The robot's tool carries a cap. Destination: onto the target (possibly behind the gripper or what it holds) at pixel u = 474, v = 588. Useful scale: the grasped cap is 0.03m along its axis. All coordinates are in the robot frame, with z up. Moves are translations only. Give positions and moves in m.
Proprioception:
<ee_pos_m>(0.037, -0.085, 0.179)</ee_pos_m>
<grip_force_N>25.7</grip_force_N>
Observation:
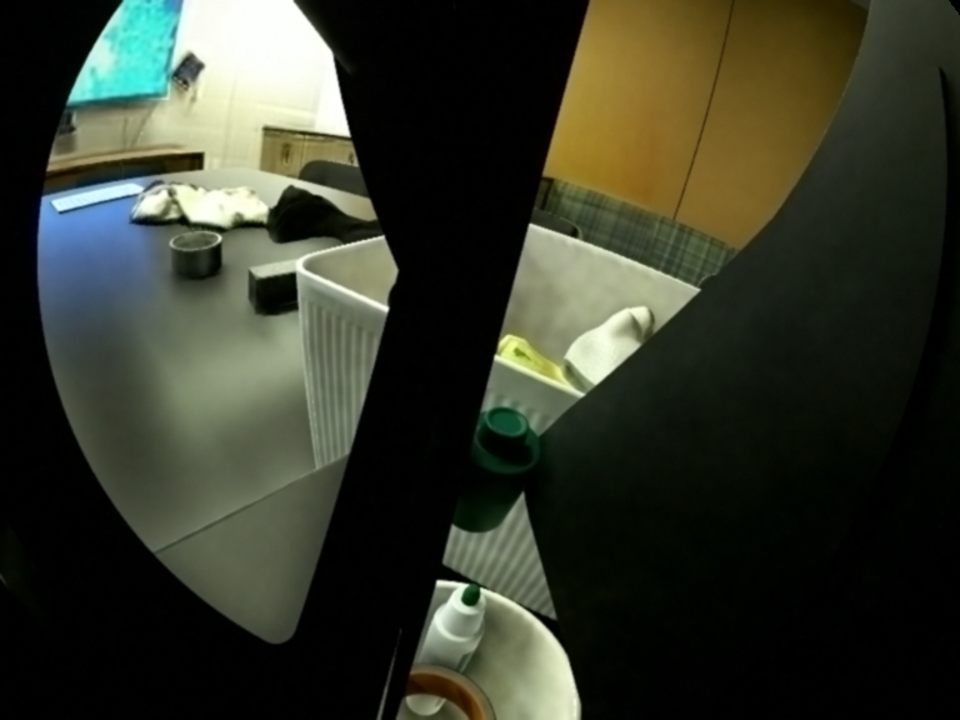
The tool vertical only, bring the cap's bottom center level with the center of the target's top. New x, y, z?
(0.037, -0.085, 0.149)
